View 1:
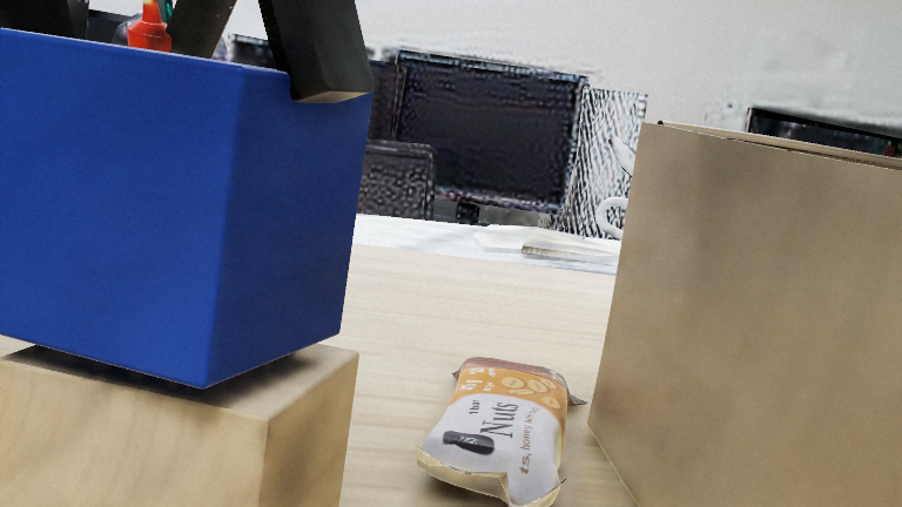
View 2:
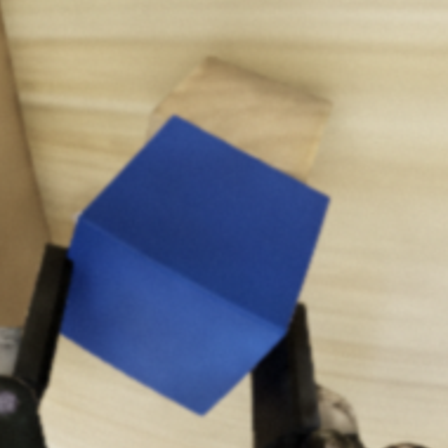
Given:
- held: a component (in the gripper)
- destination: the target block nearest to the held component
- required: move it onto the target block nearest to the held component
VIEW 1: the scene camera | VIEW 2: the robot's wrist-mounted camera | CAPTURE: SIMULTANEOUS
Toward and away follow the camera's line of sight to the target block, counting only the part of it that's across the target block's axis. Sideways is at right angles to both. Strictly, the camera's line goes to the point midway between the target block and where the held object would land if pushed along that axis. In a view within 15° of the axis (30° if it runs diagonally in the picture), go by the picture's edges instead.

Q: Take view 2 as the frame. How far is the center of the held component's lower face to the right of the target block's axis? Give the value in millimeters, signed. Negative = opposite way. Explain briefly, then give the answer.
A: Leading end at (220, 213), target block at (207, 207)
Gap along the axis ≈ 4.5 mm
Pushed straight on, it lands at (225, 205)
Its miss has a component of 15.1 px to the right
Scale that way ≈ 3.14 px/mm
Offset = 15.1 / 3.14 = 4.8 mm
Answer: +4.8
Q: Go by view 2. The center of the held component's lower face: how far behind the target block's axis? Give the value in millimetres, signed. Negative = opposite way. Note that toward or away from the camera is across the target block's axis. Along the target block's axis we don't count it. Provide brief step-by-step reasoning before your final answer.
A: View 2: leading end at (220, 213), target block at (207, 207)
View 1: leading end at (161, 329), target block at (195, 354)
Let g be the gap along the axis, d the offset away from view 2's camera, and s the offset to the right in view 2
s ≈ 4.8 mm
In view 2 it looks -0.5 mm out along the axis: 0.68 g + 0.74 d - 0.02 s = -0.5
In view 1 it looks 4.0 mm out along the axis: 0.96 g + 0.23 d + 0.15 s = 4.0
Solving: g = 4.5 mm, d = -4.7 mm
Answer: -4.7
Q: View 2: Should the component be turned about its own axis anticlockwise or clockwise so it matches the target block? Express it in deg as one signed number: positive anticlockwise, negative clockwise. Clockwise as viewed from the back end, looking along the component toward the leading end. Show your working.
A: Across its leading end, its midline runs from (149, 173) to (293, 252)
Matched to the target block, that would run from (147, 180) to (297, 245)
So it's rolled about 7° clockwise
Answer: +7
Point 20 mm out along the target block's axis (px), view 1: (206, 251)
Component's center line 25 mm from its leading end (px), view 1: (176, 198)
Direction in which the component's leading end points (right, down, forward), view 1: [-0.15, 0.98, 0.15]
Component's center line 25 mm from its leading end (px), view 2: (189, 266)
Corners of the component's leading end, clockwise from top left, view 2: (173, 111), (332, 196), (259, 297), (129, 224)
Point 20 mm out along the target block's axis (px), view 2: (182, 246)
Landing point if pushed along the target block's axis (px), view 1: (158, 353)
